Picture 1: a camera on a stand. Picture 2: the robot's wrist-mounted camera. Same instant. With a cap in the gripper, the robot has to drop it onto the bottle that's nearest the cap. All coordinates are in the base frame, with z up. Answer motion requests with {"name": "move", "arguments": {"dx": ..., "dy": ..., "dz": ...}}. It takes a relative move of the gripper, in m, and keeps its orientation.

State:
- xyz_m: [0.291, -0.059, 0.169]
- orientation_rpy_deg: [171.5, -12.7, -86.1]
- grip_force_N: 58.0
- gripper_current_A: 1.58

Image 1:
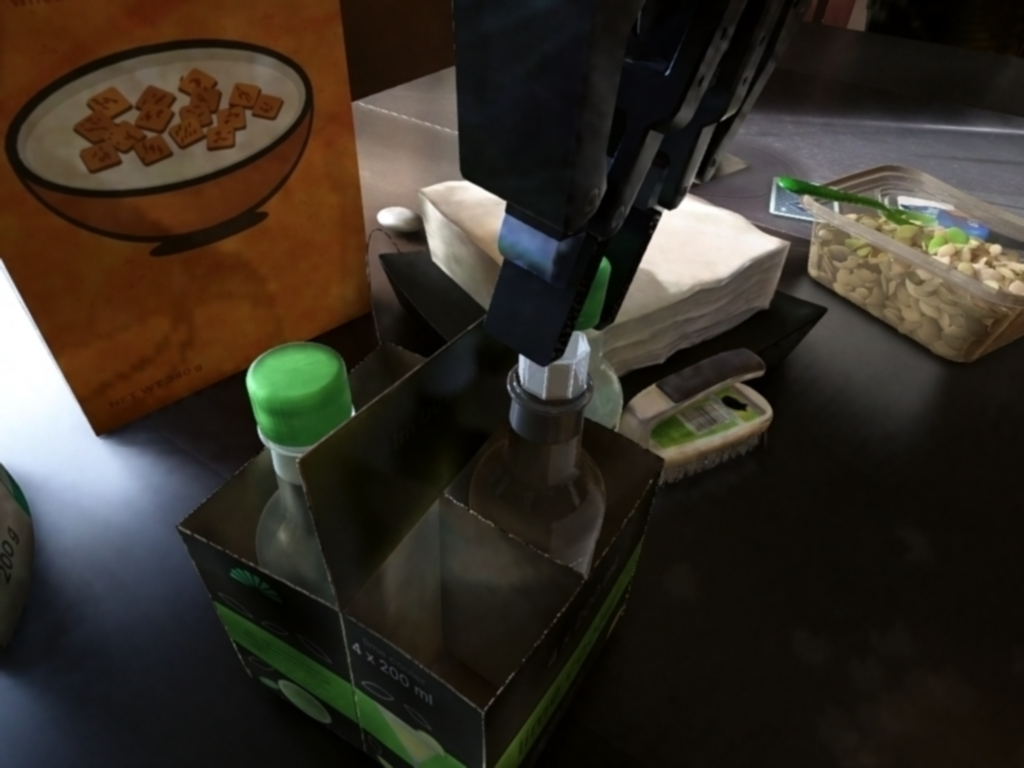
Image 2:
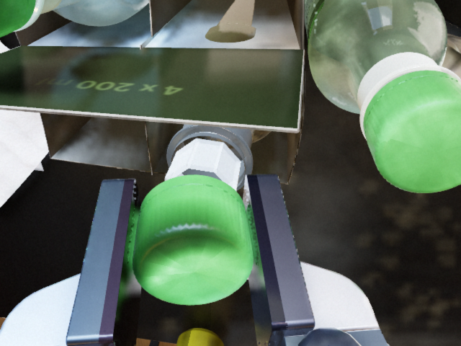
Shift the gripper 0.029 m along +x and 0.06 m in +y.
{"name": "move", "arguments": {"dx": 0.029, "dy": 0.060, "dz": 0.000}}
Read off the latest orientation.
[171.5, -12.7, -86.1]
